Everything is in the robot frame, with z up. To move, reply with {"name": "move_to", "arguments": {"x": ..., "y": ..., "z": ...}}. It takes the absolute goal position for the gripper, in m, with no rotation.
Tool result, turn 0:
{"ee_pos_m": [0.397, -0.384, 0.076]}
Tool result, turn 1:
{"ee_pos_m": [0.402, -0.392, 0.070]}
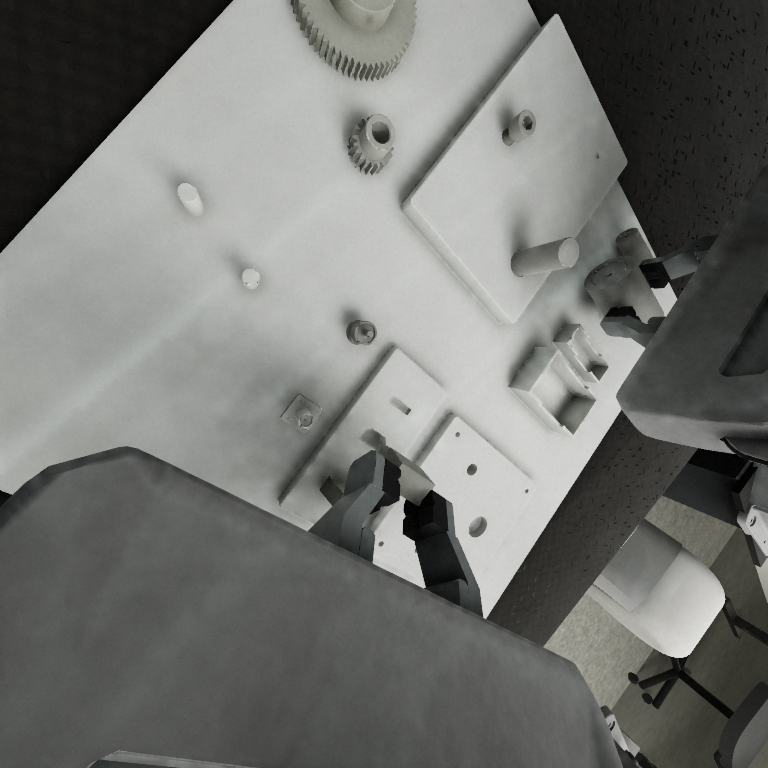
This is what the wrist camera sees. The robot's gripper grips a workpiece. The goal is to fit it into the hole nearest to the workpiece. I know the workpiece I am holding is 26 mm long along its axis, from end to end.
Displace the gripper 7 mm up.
{"name": "move_to", "arguments": {"x": 0.402, "y": -0.392, "z": 0.077}}
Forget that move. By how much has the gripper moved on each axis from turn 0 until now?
[0.005, -0.008, -0.006]
